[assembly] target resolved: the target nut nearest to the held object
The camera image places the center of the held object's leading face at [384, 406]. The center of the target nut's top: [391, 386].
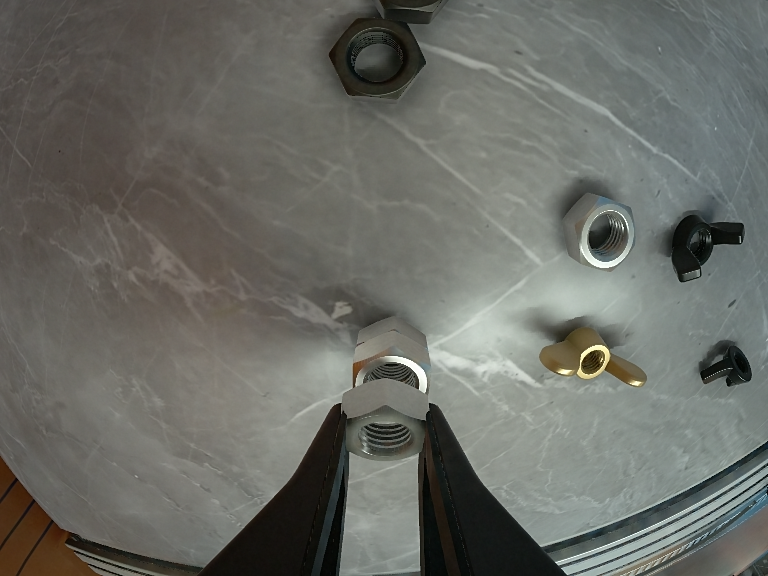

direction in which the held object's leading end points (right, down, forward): [0.01, -0.53, 0.85]
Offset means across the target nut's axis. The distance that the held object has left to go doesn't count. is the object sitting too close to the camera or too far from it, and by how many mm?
too far from the camera, 2 mm
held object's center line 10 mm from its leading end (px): [384, 434]
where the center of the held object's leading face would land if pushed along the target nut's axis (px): [385, 392]
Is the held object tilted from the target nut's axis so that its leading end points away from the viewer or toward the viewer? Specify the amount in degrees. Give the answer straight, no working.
10.8° toward
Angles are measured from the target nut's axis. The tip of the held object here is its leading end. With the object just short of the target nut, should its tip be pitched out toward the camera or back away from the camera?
Back away from the camera
